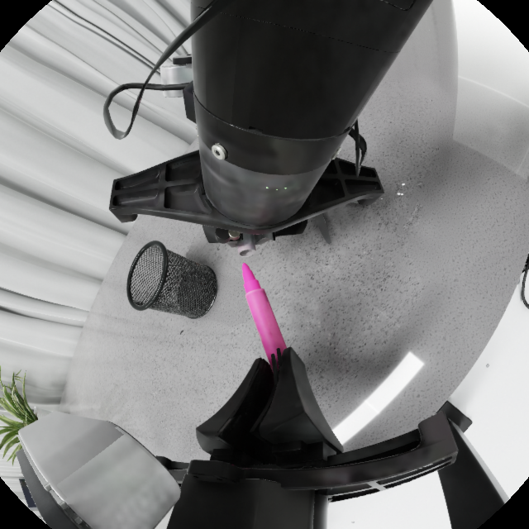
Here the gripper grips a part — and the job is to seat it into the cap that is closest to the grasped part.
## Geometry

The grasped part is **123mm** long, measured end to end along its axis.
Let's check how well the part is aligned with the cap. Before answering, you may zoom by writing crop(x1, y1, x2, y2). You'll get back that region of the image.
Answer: crop(200, 200, 300, 300)
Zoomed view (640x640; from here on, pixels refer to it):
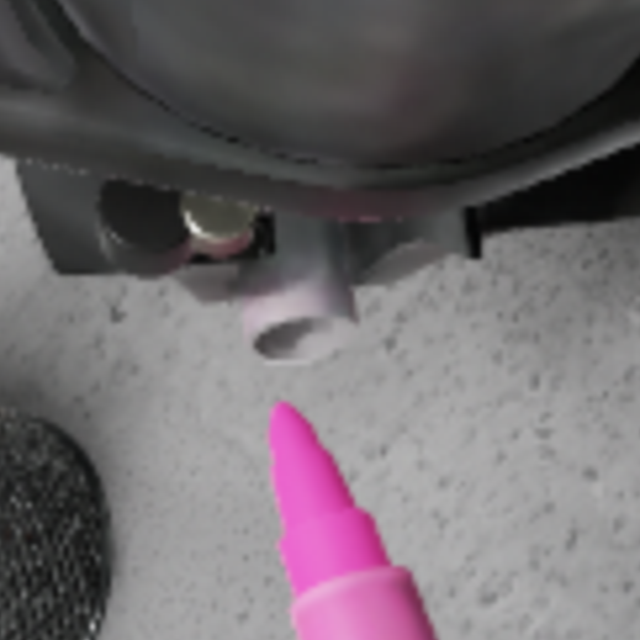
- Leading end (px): (279, 403)
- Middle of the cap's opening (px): (301, 340)
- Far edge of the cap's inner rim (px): (303, 359)
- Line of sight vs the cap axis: 64.9 deg
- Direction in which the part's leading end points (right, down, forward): [-0.34, -0.87, 0.37]
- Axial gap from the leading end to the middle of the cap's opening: 13.3 mm
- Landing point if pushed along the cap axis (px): (266, 305)
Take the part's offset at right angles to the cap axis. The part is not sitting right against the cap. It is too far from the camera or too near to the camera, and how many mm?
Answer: Too near to the camera, by 11.5 mm.
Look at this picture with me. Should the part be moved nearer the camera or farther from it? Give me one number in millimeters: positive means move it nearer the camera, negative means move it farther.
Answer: -11.5 mm
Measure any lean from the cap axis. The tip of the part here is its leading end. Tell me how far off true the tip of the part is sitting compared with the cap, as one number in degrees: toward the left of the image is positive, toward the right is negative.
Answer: 10.7°
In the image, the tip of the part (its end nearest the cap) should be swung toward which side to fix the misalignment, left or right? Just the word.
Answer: right
